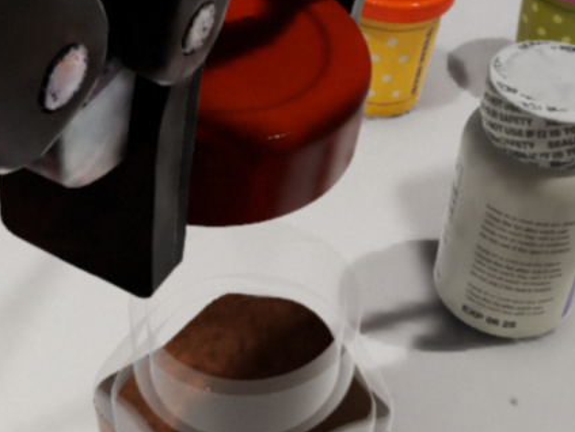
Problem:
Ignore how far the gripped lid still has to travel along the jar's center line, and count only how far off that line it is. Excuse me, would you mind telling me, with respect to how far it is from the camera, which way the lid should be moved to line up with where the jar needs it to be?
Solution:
Nearer the camera
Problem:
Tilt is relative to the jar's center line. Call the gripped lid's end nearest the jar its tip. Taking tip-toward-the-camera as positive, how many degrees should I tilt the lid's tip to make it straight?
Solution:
3.3 degrees
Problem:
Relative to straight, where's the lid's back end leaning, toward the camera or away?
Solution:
It's leaning toward the camera.
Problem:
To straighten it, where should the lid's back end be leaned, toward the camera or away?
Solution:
It should be leaned away from the camera.
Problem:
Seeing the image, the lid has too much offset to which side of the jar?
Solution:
The left
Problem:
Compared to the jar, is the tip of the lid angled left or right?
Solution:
Left.
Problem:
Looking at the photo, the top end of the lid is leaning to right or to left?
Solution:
right
